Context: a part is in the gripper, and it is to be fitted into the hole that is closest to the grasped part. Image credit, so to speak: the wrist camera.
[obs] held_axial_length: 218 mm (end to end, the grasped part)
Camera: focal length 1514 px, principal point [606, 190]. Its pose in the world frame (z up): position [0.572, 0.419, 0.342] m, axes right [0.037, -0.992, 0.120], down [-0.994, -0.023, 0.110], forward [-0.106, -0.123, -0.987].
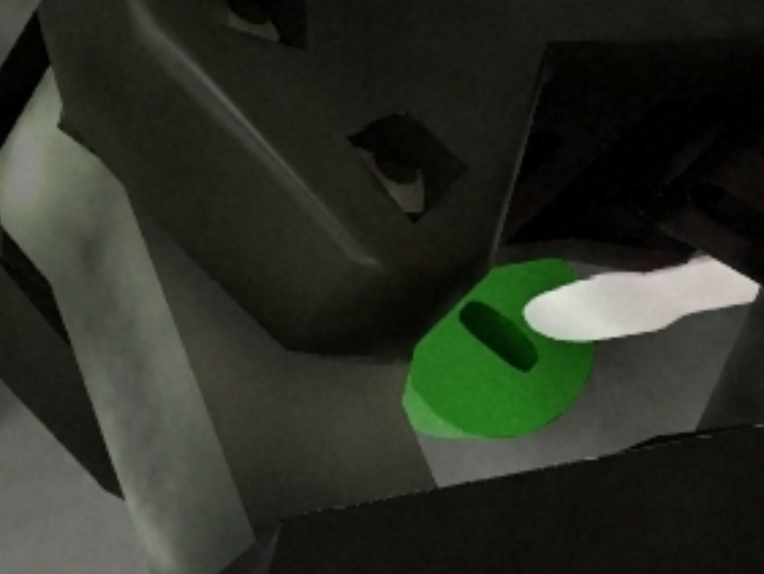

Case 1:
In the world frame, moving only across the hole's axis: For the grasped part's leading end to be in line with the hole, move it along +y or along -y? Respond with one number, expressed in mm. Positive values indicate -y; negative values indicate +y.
-7.1
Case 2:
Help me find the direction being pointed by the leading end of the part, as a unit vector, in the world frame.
[-0.27, 0.19, -0.94]
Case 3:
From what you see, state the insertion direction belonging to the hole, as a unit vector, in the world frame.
[-0.26, 0.19, -0.95]
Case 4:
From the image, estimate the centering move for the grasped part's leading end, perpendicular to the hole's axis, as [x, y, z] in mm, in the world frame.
[-1.7, 7.1, 1.9]
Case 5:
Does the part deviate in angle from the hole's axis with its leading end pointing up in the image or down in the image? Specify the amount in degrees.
0°
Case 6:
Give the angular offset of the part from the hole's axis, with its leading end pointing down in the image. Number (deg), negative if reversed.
0
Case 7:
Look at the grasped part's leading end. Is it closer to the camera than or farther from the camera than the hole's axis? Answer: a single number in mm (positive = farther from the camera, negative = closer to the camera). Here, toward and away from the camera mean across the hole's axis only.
7.5
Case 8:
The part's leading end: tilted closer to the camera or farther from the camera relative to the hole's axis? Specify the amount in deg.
0°
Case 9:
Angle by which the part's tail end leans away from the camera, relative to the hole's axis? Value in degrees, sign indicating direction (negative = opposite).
0
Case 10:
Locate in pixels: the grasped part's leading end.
[535, 325]
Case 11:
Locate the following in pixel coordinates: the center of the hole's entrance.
[500, 334]
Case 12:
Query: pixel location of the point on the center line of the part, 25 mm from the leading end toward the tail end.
[568, 315]
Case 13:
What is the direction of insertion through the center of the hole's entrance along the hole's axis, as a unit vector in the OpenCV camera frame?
[-0.31, 0.16, 0.94]
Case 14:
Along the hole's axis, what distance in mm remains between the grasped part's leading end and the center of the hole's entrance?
Hard to tell when looking along the axis: about 0 to 13 mm. A look from the side would help.
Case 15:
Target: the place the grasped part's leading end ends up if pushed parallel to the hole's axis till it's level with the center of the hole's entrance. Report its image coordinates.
[532, 325]
